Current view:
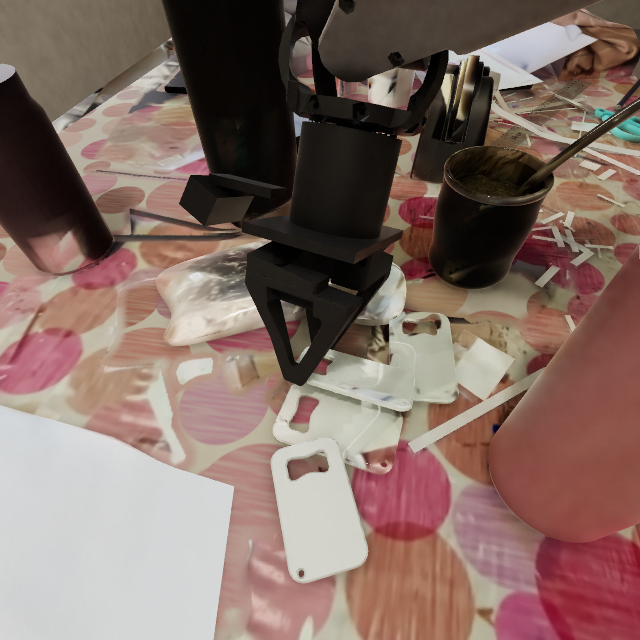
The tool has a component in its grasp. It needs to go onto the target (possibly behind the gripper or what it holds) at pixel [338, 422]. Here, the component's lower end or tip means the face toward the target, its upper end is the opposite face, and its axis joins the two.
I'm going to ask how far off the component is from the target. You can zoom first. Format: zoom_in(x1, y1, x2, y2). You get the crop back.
zoom_in(190, 270, 480, 560)
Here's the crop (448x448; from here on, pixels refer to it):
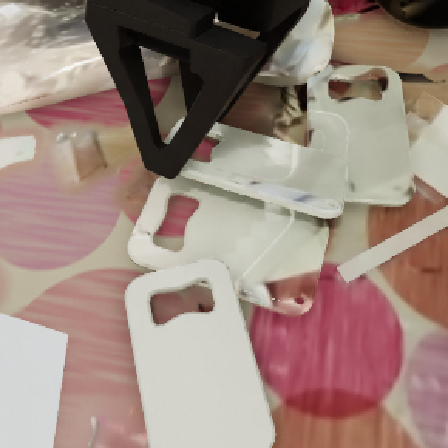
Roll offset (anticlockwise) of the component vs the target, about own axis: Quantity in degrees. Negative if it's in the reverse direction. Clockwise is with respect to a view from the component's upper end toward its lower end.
2
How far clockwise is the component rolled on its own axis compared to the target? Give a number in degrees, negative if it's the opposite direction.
-2
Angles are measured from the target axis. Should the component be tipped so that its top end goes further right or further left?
left
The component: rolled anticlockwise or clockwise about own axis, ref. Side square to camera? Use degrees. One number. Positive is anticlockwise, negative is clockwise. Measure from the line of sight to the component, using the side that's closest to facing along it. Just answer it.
-4
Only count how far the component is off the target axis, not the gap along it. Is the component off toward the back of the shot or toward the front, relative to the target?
Toward the back
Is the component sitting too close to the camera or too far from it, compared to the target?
Too far
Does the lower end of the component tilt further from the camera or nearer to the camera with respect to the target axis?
Nearer
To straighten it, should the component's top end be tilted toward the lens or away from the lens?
Toward the lens, 26 degrees.
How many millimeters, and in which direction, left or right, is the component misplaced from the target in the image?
10.1 mm, right
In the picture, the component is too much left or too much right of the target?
Too much right
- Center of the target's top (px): (228, 236)
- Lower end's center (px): (252, 166)
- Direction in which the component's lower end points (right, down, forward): [-0.16, 0.90, 0.41]
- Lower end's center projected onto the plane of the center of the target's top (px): (252, 181)
